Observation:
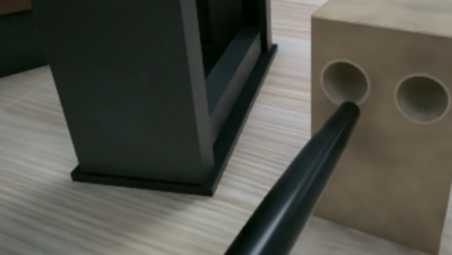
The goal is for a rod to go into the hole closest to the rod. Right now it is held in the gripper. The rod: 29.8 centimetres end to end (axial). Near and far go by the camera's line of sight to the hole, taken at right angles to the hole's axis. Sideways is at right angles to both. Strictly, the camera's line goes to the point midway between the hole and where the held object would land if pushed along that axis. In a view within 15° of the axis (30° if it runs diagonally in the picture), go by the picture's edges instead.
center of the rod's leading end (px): (351, 108)
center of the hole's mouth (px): (344, 83)
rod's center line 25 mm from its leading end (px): (323, 153)
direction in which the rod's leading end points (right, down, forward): [0.42, -0.42, 0.80]
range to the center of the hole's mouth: 14.8 cm
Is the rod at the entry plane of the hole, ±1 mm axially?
no
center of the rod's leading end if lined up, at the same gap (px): (338, 92)
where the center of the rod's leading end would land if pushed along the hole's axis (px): (357, 99)
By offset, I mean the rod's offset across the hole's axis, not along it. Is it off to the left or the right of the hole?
right
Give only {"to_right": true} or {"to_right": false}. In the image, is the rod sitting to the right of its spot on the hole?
{"to_right": true}
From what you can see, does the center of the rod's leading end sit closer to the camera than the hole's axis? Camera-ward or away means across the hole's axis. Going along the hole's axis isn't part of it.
no
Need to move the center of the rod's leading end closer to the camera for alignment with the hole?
yes
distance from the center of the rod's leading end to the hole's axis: 6.8 mm
